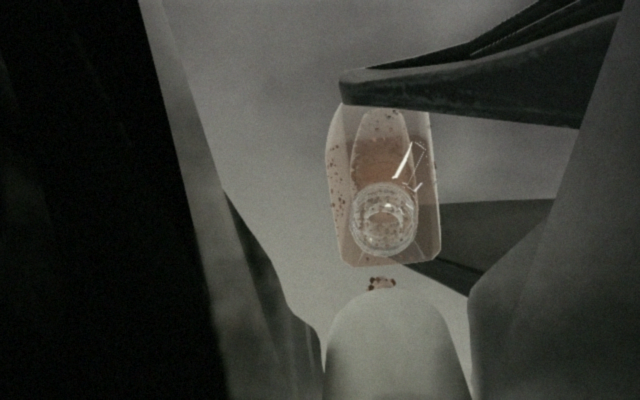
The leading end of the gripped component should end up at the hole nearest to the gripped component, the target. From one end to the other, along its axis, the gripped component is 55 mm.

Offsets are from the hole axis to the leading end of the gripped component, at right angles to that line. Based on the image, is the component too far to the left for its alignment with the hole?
No
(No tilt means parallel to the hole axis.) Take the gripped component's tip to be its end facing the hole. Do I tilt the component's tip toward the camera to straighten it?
Yes.
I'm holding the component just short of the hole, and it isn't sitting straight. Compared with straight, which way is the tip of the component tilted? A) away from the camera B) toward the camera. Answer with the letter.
A
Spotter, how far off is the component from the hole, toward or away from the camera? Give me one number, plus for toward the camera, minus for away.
-1.7 mm
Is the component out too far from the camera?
Yes
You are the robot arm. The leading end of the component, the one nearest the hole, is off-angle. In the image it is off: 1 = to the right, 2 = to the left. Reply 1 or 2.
2
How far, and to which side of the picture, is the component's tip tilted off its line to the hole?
3° to the left
